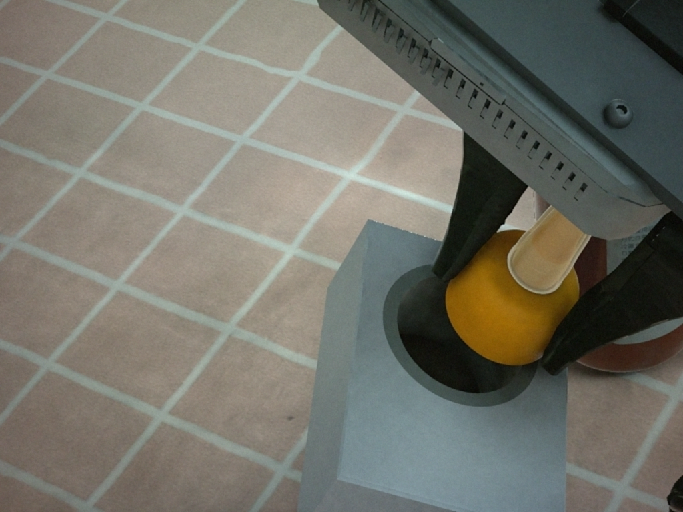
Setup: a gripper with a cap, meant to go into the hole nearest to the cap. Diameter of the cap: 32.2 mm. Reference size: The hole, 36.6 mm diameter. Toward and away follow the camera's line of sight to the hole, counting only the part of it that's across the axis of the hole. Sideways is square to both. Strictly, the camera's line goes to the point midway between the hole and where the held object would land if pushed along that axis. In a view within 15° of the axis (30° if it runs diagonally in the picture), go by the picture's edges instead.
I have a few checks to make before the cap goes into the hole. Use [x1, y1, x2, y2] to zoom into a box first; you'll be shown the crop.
[300, 110, 680, 490]
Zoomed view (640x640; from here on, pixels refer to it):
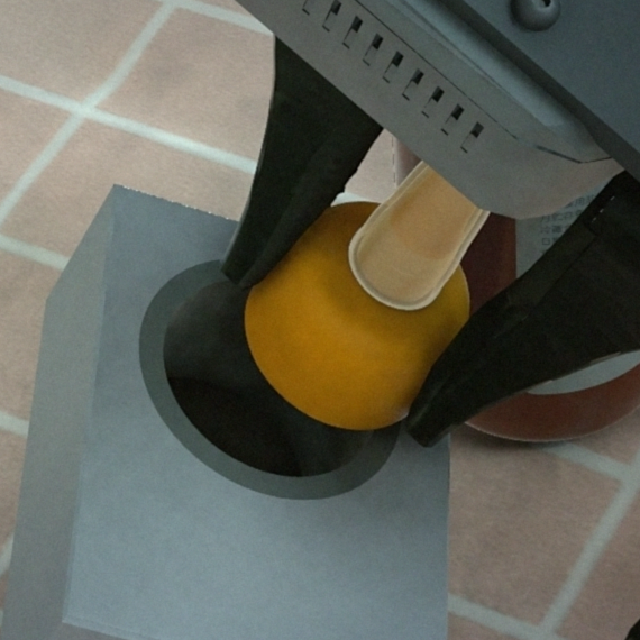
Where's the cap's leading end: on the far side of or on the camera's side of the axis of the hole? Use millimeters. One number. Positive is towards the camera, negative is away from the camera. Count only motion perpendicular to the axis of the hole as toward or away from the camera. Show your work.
Leading end at (335, 343), hole at (271, 375)
Gap along the axis ≈ 1.0 mm
Pushed straight in, it lands at (333, 347)
Its miss has a component of 59.6 px away from the camera
Scale that way ≈ 4.71 px/mm
Offset = 59.6 / 4.71 = 12.7 mm
=> -12.7
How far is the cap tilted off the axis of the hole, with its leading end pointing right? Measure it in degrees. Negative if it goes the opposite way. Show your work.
Leading end at (335, 343)
30 mm back along its center line: (419, 240)
If it were straight, that would be at (416, 237)
The difference has a component of 4.9 px right
At about 6.64 px/mm, that's 4.9 / 6.64 = 0.7 mm
Its tail end leans asin(0.7 / 30) = 1° that way, so its leading end points left
=> -1
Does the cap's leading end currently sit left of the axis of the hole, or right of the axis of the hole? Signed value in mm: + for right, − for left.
5.1
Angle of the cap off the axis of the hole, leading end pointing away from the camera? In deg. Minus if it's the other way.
0
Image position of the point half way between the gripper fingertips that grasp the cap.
(347, 329)
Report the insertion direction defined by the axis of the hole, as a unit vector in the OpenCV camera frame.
[-0.33, 0.57, 0.76]
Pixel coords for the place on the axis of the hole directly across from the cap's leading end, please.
(274, 372)
